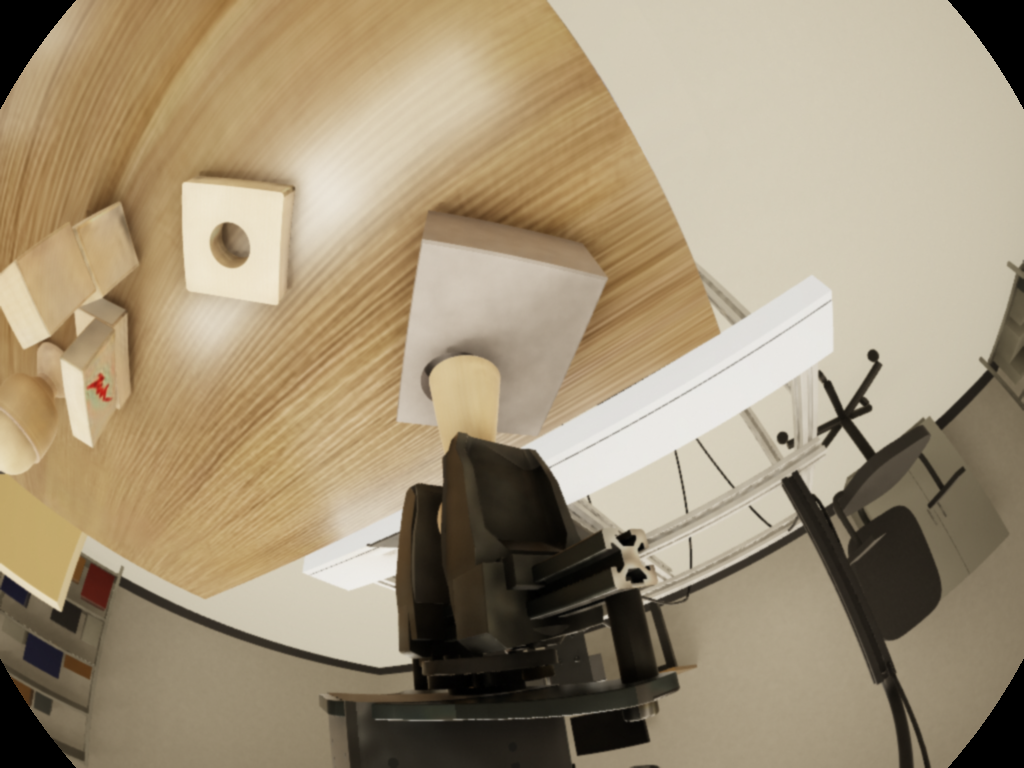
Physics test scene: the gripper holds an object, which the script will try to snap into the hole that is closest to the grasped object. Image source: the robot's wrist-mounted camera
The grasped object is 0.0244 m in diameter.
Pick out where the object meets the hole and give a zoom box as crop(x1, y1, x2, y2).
crop(390, 290, 560, 460)
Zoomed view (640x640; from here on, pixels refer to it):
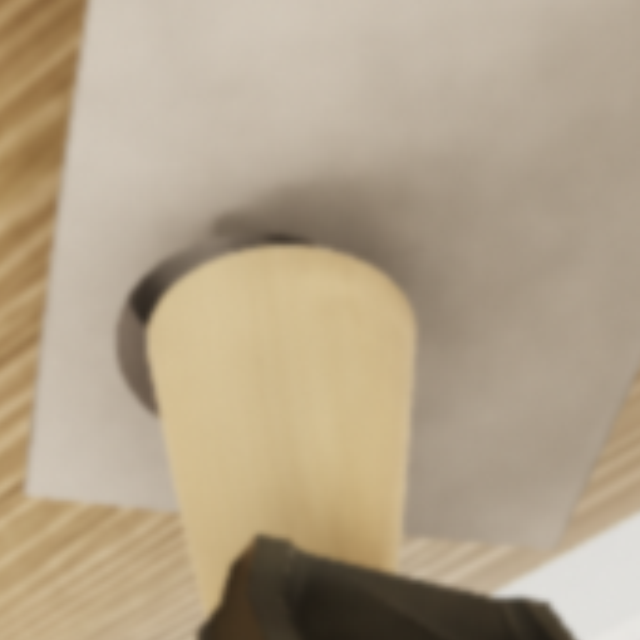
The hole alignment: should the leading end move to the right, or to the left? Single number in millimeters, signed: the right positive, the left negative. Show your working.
Leading end at (281, 338), hole at (254, 345)
Gap along the axis ≈ 4.7 mm
Pushed straight in, it lands at (279, 305)
Its miss has a component of 26.9 px to the right
Scale that way ≈ 10.64 px/mm
Offset = 26.9 / 10.64 = 2.5 mm
So: -2.5
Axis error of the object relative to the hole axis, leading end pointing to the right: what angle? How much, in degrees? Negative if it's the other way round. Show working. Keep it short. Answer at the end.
Leading end at (281, 338)
20 mm back along its center line: (293, 521)
If it were straight, that would be at (290, 498)
The difference has a component of 1.8 px to the right
At about 12.27 px/mm, that's 1.8 / 12.27 = 0.1 mm
Its tail end leans asin(0.1 / 20) = 0° that way
So: 0
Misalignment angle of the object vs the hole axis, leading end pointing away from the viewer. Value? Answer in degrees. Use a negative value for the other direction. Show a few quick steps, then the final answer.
Leading end at (281, 338)
20 mm back along its center line: (293, 521)
If it were straight, that would be at (290, 498)
The difference has a component of 25.7 px away from the viewer
At about 8.43 px/mm, that's 25.7 / 8.43 = 3.0 mm
Its tail end leans asin(3.0 / 20) = 9° that way, so its leading end points toward the viewer
So: -9
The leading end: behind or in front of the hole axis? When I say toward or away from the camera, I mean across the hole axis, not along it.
In front
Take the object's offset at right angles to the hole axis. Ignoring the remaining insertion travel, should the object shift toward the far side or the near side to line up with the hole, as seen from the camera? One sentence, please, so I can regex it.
It should shift toward the far side.
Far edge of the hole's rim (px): (259, 446)
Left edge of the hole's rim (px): (115, 352)
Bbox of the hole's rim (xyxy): [116, 233, 392, 445]
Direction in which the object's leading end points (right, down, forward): [-0.12, -0.76, 0.64]
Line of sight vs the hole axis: 40°
